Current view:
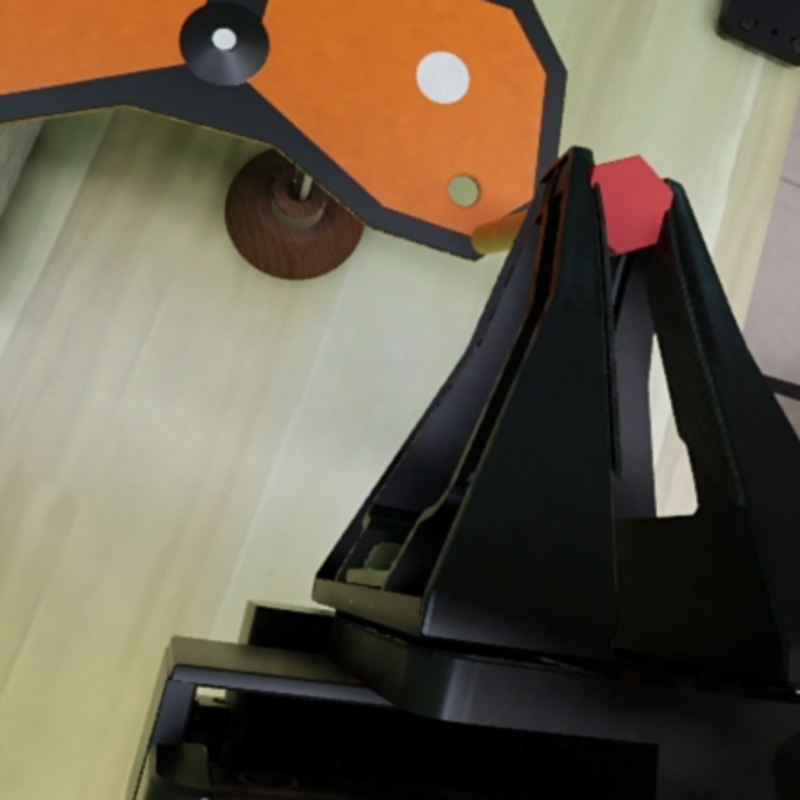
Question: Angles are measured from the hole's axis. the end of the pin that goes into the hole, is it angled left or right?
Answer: left
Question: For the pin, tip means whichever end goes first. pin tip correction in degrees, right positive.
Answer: 2.6
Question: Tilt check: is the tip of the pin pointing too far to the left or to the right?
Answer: left
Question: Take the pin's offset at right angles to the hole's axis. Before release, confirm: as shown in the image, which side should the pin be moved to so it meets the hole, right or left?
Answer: Right
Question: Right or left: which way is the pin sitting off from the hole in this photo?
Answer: left
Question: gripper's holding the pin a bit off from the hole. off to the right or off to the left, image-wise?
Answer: to the left
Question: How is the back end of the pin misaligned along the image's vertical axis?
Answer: Tilted down
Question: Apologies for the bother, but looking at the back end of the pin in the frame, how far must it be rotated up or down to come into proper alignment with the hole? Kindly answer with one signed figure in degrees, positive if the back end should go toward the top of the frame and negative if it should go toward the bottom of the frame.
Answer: +3.9°
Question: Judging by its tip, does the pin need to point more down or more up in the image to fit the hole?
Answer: down
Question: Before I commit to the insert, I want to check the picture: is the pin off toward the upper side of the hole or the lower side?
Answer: It's off toward the lower side in the picture.
